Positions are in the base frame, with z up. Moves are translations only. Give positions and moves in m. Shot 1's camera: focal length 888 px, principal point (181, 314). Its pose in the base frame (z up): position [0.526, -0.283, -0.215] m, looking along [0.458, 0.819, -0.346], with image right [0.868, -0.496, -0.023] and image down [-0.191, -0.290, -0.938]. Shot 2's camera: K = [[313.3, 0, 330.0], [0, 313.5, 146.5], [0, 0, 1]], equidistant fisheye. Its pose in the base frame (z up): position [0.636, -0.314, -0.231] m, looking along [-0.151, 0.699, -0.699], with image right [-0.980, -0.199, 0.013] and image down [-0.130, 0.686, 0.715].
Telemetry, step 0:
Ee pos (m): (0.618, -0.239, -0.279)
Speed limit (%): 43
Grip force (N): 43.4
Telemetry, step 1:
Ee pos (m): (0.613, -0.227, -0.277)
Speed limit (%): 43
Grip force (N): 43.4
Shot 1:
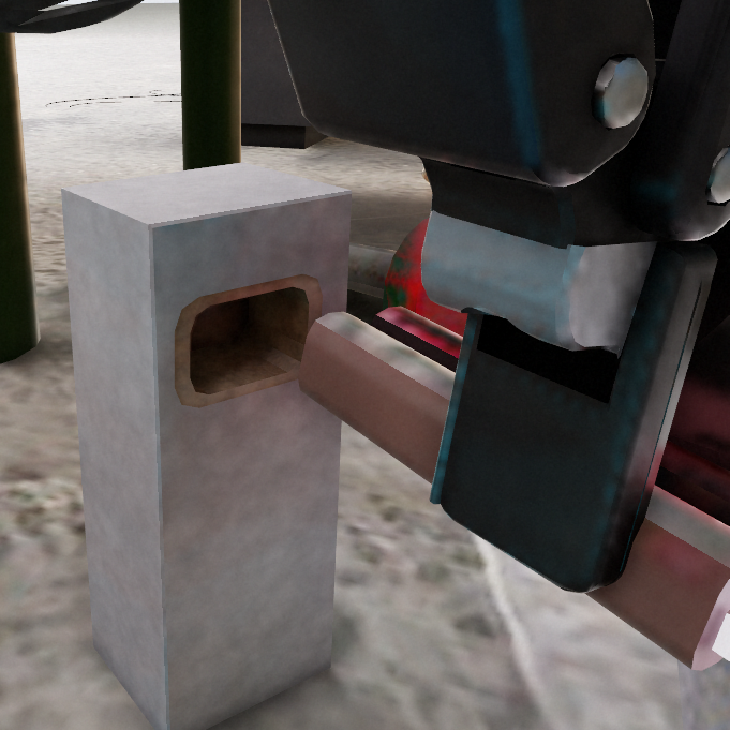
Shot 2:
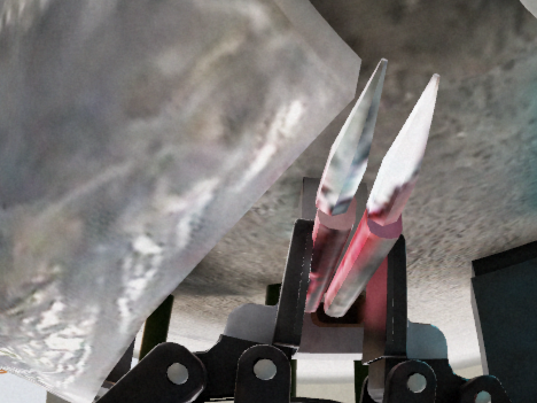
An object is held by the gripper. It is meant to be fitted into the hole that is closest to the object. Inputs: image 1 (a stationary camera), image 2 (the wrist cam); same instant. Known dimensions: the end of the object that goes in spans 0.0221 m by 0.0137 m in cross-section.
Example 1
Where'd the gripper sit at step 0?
(0.618, -0.239, -0.279)
